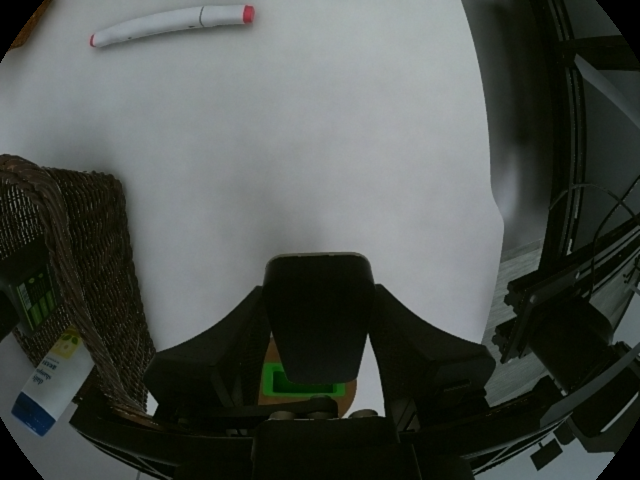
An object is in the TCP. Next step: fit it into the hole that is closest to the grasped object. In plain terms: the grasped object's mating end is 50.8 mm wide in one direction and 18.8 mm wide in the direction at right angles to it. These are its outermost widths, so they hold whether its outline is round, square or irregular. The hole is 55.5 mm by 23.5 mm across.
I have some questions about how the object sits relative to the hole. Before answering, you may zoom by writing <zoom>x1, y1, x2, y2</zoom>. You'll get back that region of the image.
<zoom>190, 230, 430, 470</zoom>
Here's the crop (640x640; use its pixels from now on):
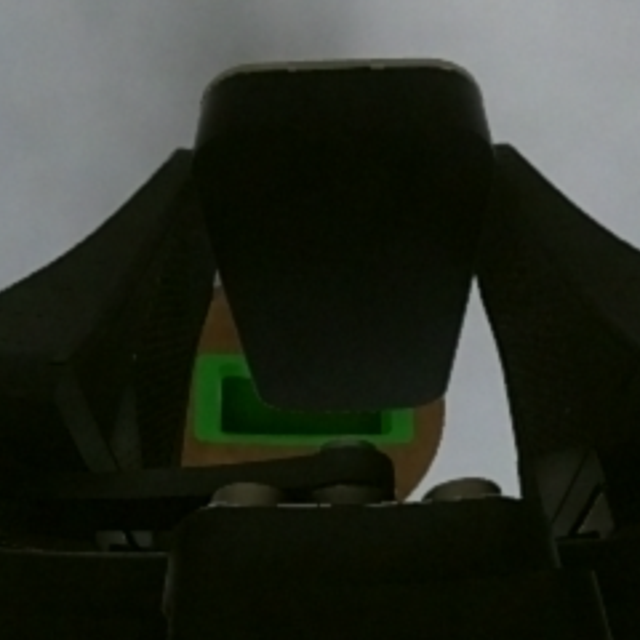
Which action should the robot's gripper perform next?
Tilt the object's tail end 8° right and 12° down in the image, pivoting on its leading end. Move the object 11.6 mm left. Then push it straight in.
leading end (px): [351, 384]
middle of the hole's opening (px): [304, 400]
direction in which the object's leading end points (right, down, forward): [0.02, 0.81, 0.58]
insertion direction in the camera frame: [-0.11, 0.67, 0.73]
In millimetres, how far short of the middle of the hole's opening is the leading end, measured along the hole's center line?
Hard to tell from nearly end-on: probably 22 to 45 mm. A look from the side would settle it.
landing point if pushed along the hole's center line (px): [341, 401]
